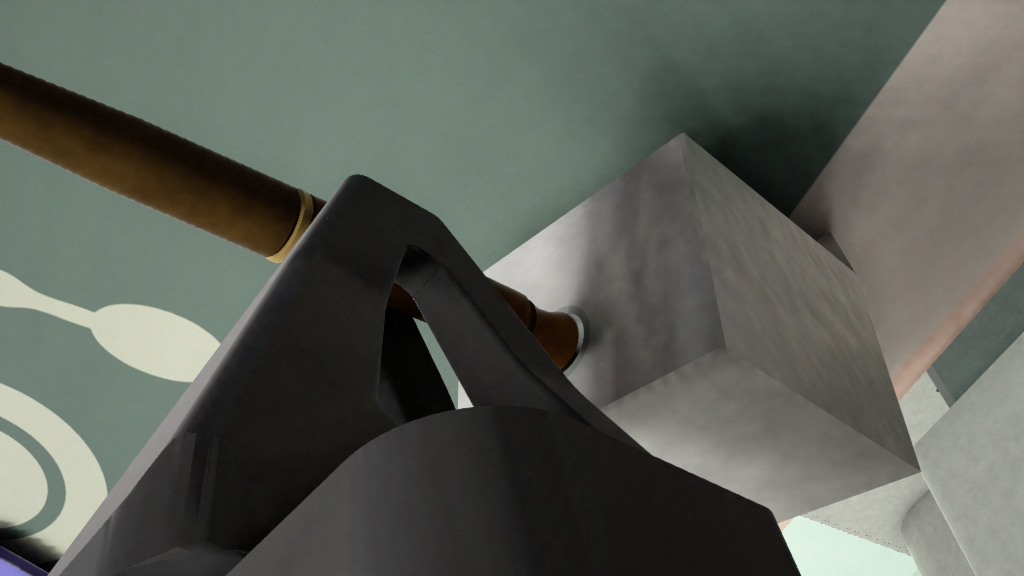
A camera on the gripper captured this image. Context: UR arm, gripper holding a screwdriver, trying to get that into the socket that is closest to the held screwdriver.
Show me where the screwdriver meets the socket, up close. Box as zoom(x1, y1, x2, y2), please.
zoom(520, 280, 660, 420)
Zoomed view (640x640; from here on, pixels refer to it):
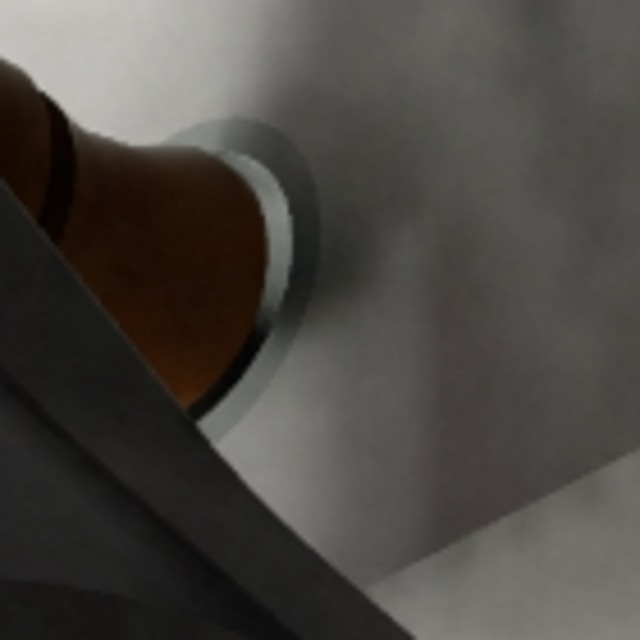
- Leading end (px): (174,292)
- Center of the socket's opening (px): (175,297)
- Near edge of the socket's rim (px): (263,345)
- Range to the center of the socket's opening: 14.4 cm
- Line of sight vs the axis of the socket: 52.5°
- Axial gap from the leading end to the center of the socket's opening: 4.1 mm
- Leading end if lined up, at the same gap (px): (93,252)
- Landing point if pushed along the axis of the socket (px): (257,337)
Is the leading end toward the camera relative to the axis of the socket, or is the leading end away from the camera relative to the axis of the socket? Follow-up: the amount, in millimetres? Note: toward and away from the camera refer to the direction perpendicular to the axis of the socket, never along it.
Toward, 5.2 mm
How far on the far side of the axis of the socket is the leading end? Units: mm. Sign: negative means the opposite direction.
-5.2
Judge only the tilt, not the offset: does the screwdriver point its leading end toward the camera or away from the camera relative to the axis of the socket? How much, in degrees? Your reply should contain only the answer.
Away, 3.6°
